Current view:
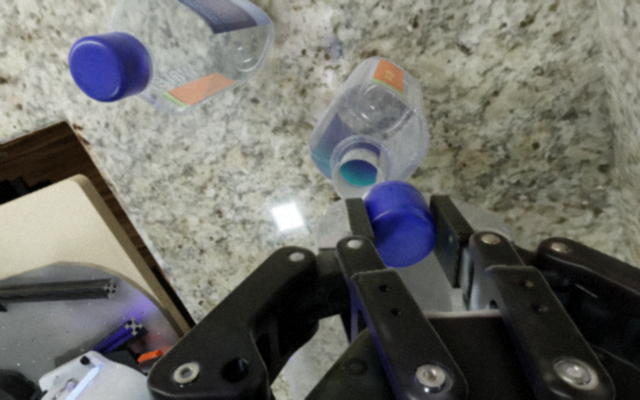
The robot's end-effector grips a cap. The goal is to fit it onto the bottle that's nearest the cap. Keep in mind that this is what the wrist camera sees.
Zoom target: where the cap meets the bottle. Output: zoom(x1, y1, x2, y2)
zoom(290, 100, 500, 310)
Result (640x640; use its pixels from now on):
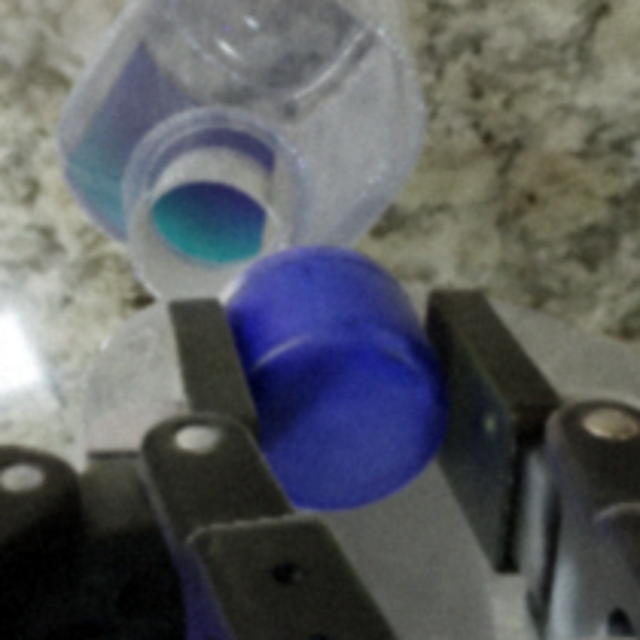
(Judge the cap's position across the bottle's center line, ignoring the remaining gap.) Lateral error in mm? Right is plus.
17 mm
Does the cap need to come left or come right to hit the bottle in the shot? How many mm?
Left, 17 mm
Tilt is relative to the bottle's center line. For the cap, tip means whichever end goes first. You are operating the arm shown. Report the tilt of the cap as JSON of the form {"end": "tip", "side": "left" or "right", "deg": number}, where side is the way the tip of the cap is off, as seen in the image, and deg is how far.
{"end": "tip", "side": "left", "deg": 12}
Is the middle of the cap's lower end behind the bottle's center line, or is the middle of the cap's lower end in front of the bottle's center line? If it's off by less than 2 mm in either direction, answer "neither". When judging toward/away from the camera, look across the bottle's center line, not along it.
Behind
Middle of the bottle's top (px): (206, 246)
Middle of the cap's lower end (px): (308, 339)
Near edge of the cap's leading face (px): (326, 244)
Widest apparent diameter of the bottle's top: 164 px
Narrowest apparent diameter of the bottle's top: 147 px
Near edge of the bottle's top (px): (217, 170)
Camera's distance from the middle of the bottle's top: 19.1 cm
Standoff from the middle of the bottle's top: 15 mm
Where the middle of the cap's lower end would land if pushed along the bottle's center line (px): (311, 295)
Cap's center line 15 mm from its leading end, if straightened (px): (304, 392)
